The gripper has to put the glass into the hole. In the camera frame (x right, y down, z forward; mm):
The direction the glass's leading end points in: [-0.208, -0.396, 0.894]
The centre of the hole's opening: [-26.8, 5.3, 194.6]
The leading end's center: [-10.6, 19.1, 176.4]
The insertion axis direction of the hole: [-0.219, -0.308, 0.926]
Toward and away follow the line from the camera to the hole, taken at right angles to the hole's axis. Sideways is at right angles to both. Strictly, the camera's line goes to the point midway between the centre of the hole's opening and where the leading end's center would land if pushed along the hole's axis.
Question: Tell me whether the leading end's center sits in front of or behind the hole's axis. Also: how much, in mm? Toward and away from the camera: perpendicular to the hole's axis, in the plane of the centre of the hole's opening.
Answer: behind, 10 mm

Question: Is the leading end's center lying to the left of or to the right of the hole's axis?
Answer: right

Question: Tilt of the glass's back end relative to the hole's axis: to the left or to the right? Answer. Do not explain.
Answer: left

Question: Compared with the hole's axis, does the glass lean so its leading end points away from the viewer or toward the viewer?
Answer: toward
